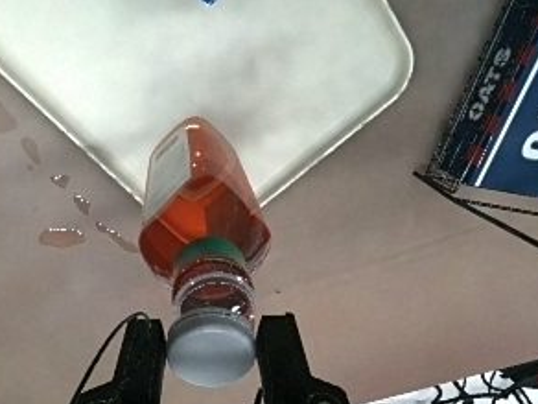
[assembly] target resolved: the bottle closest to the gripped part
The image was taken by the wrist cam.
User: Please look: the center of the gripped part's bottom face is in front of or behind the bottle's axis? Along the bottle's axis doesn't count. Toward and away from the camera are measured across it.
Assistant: behind
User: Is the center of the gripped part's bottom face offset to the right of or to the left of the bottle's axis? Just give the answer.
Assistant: left
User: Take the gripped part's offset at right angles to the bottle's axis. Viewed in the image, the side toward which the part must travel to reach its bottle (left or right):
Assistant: Right
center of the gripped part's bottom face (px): (211, 339)
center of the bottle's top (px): (217, 327)
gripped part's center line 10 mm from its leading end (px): (211, 356)
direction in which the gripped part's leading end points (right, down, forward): [-0.01, -0.58, 0.81]
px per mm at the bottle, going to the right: 2.1
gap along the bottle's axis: 0.6 cm
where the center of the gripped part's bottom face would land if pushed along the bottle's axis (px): (210, 331)
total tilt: 5.4°
